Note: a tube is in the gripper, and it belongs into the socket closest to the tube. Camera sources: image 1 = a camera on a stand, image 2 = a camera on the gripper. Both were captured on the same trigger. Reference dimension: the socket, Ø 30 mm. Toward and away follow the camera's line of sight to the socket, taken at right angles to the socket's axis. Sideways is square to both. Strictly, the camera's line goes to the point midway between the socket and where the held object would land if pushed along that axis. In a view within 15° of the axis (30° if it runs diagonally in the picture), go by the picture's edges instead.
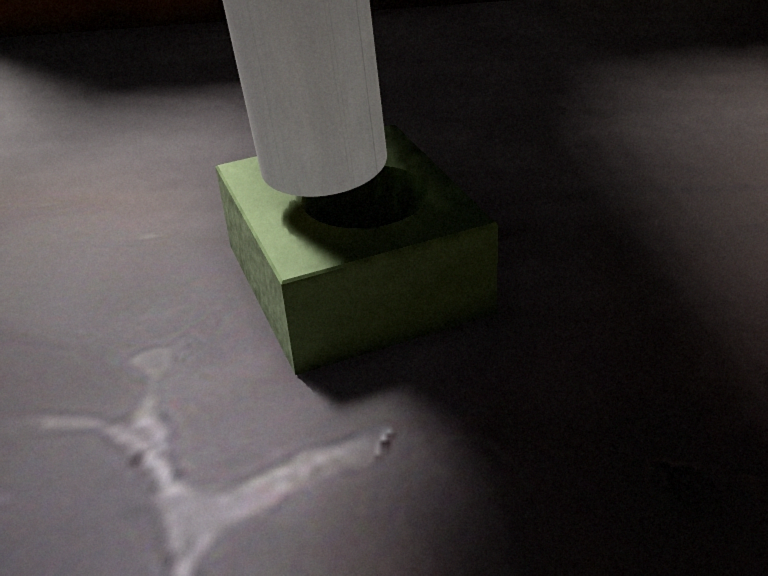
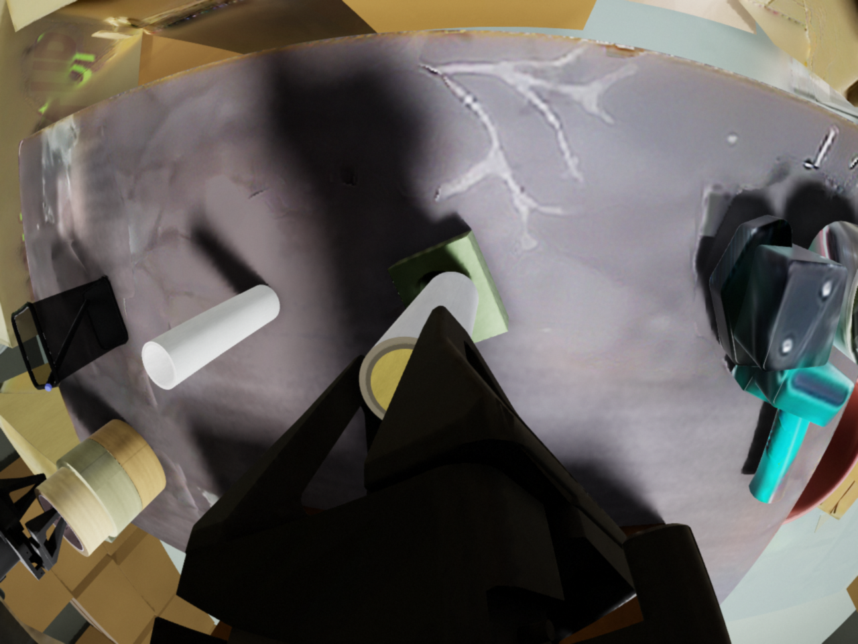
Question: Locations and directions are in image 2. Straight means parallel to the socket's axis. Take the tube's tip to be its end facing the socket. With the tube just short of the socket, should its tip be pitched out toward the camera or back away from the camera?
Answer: Out toward the camera
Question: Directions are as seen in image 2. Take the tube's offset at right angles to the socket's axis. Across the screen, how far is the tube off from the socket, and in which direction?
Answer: 6 mm to the right
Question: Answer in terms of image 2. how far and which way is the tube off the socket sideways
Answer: 6 mm right
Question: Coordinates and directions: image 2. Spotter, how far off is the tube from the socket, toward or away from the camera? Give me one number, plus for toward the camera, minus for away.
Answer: +6 mm
